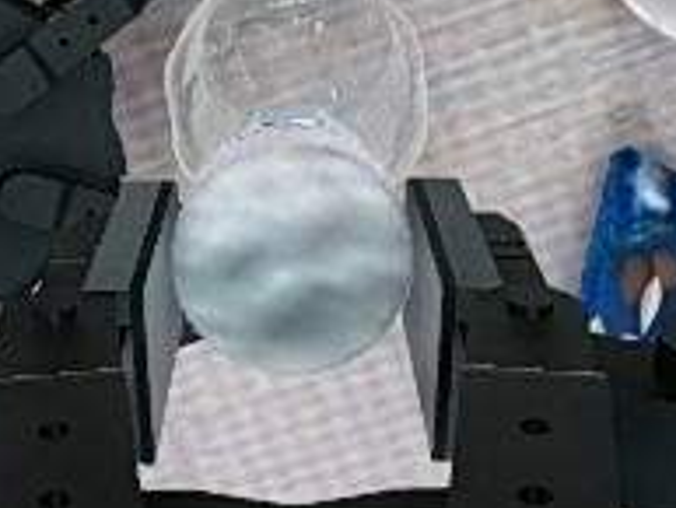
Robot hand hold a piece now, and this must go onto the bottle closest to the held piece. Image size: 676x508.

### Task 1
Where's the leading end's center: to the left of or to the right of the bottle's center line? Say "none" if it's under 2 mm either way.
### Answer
none

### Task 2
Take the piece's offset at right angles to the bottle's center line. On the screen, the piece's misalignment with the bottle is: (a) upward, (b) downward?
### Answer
(a) upward

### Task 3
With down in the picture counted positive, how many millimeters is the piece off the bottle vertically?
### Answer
-2.8 mm

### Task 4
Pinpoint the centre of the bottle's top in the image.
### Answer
(294, 191)

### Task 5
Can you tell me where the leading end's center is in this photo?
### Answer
(292, 231)

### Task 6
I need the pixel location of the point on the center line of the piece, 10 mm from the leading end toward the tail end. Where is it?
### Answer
(292, 251)

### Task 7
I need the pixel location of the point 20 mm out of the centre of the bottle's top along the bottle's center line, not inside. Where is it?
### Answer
(293, 224)

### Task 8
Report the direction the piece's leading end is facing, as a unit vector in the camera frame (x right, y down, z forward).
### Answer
[0.04, -0.25, 0.97]

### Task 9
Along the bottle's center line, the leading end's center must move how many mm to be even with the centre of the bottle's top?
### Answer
Can't tell exactly when looking along the axis: about 27 to 48 mm. A side view would settle it.
